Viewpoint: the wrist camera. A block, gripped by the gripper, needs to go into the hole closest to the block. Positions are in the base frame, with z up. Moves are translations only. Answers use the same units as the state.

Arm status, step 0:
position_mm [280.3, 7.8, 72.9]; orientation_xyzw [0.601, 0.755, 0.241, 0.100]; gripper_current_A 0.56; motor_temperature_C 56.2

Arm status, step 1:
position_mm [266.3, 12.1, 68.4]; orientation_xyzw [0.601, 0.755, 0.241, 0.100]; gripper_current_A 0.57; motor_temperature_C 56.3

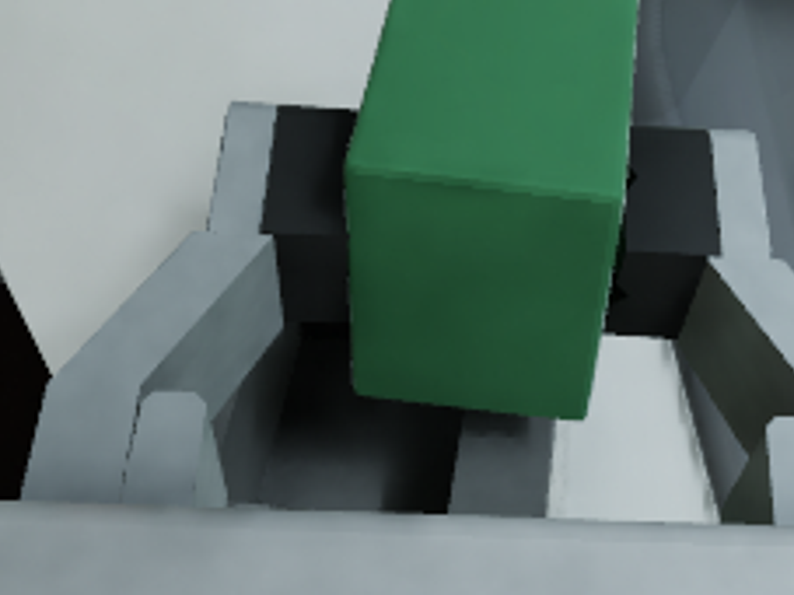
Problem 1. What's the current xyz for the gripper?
[266.3, 12.1, 68.4]
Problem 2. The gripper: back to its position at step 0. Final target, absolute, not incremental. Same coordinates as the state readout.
[280.3, 7.8, 72.9]
